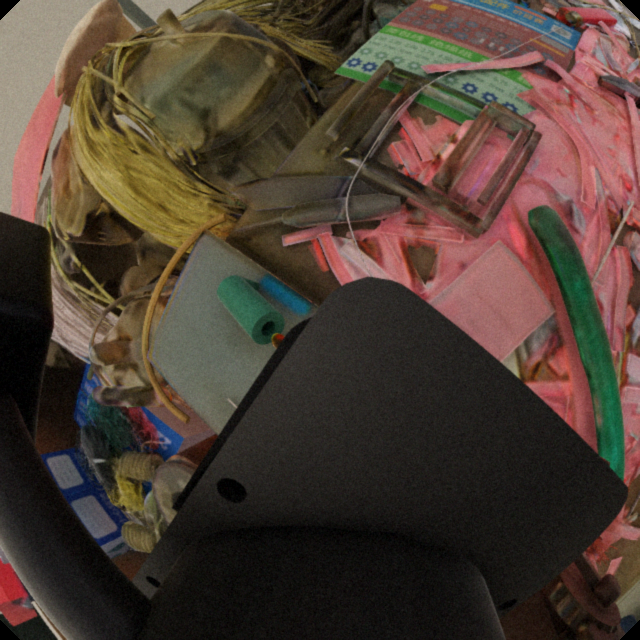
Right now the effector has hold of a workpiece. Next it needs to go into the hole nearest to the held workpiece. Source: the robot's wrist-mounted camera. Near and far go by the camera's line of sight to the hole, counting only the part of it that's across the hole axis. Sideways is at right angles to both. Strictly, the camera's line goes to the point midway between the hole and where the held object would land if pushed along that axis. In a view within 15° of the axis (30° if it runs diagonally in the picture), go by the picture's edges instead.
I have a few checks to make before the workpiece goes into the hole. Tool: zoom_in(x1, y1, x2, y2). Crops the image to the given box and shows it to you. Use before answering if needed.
zoom_in(210, 280, 310, 380)
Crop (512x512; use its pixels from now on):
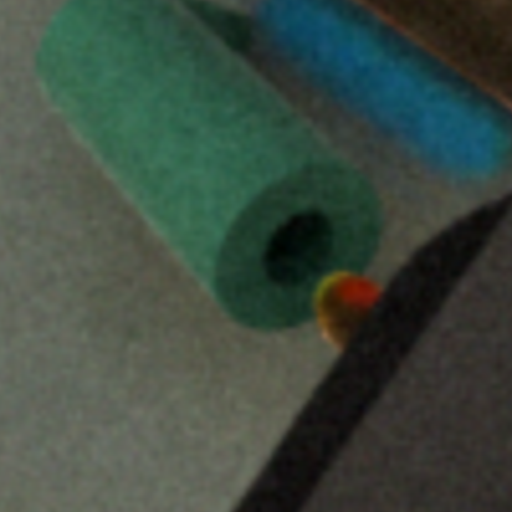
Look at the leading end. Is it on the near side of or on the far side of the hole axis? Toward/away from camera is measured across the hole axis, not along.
Far side
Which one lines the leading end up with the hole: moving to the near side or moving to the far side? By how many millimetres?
Near side, 5 mm
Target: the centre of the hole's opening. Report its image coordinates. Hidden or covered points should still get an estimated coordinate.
(300, 249)
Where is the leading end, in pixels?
(334, 291)
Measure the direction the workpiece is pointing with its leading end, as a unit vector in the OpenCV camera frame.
[-0.61, -0.51, 0.60]
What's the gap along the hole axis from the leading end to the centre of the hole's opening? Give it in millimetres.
4 mm
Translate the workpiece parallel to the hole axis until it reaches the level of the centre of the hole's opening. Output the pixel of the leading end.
(316, 273)
